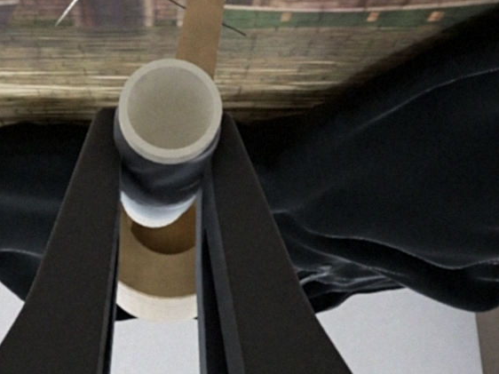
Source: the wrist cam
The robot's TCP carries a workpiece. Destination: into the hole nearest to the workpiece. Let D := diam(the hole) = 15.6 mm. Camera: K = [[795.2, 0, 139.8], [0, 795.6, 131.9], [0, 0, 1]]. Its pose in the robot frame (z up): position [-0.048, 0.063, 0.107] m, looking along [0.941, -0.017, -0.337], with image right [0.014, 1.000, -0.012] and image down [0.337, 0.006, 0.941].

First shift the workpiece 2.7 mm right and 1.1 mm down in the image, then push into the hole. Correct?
Not yet. Swing the workpiece's back end 4.6° up in the image, pivoting on its leading end. Then make that move, and push it straight in.
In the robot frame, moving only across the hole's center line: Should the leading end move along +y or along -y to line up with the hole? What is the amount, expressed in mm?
2.7 mm +y
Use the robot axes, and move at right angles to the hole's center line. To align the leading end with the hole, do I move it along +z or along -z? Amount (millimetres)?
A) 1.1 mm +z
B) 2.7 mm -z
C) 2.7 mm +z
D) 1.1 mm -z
A
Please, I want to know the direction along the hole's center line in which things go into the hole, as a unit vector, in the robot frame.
[1.00, 0.00, 0.00]
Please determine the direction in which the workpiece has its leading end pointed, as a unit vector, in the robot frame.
[1.00, -0.03, -0.08]
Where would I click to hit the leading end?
(154, 194)
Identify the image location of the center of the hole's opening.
(168, 212)
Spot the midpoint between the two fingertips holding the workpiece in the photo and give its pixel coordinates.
(161, 129)
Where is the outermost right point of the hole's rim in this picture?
(211, 212)
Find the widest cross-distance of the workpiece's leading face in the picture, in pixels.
66
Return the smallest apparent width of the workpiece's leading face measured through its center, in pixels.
64
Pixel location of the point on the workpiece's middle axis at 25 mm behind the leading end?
(160, 161)
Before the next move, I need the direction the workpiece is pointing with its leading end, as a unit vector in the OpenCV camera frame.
[-0.02, 0.26, 0.97]
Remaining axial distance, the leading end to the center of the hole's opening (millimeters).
Can't tell exactly from nearly end-on: roughly 2 to 18 mm. A side view would settle it.
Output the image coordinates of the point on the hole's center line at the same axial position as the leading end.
(170, 200)
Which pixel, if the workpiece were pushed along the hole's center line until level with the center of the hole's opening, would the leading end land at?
(154, 207)
